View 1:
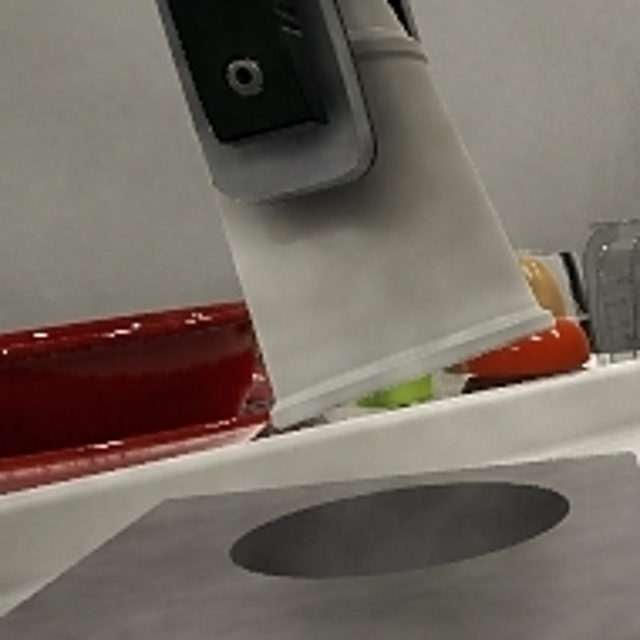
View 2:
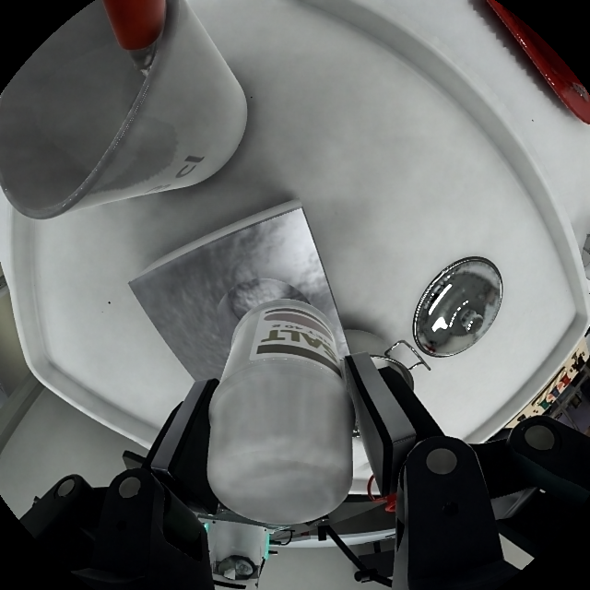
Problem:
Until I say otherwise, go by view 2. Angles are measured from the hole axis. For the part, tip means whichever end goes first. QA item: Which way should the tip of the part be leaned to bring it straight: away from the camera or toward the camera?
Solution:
The tip should be leaned 16° toward the camera.

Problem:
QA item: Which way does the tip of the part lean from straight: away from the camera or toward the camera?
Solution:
The tip leans 16° away from the camera.

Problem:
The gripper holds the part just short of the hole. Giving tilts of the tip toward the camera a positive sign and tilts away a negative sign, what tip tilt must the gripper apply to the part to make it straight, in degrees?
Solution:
+16°

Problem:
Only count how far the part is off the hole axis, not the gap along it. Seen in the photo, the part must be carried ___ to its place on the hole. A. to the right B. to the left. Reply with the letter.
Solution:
B

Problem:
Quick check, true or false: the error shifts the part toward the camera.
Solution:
True

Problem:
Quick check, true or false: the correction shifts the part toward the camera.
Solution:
False

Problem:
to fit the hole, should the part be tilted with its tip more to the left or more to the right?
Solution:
left

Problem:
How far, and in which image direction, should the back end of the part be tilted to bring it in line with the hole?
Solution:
2° to the right
